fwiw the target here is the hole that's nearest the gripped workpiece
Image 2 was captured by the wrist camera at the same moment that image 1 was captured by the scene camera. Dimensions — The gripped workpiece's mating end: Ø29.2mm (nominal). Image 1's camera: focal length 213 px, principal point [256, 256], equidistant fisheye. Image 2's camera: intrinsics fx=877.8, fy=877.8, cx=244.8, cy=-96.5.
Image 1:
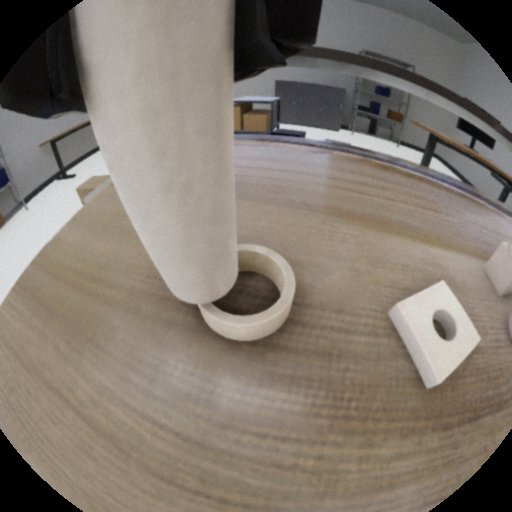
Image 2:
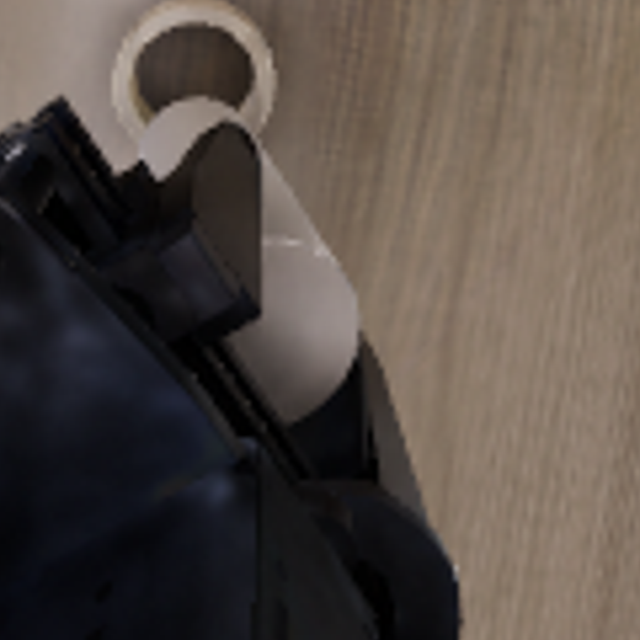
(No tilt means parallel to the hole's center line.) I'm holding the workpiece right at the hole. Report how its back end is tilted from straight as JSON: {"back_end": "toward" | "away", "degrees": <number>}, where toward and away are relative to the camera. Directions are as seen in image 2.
{"back_end": "toward", "degrees": 3}
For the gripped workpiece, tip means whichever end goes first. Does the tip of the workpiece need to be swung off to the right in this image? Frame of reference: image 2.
Yes.
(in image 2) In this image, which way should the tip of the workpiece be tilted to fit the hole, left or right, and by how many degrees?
Right, 7 degrees
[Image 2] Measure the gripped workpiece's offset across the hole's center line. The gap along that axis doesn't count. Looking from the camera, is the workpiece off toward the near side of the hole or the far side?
Far side
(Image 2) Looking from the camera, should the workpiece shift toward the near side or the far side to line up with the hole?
Near side
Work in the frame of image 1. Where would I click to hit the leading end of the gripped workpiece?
[201, 270]
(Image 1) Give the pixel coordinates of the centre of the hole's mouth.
[243, 278]
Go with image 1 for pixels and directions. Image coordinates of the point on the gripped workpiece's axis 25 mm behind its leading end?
[188, 225]
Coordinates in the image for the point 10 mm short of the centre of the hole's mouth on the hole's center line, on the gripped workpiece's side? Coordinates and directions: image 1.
[242, 261]
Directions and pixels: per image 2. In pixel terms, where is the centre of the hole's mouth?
[194, 86]
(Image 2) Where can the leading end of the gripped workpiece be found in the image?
[196, 155]
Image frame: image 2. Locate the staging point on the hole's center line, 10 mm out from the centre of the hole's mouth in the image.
[193, 97]
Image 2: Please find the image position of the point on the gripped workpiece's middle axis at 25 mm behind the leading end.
[209, 189]
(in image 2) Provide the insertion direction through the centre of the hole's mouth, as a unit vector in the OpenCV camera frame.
[-0.04, -0.07, 1.00]
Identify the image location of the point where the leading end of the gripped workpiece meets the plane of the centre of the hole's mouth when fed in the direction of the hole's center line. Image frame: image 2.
[196, 151]
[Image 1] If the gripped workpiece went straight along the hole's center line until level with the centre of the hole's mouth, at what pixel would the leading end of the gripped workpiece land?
[202, 275]
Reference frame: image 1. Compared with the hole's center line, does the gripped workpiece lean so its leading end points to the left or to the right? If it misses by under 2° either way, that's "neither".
neither
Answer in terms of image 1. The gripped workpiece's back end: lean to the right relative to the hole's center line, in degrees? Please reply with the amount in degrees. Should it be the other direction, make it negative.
0
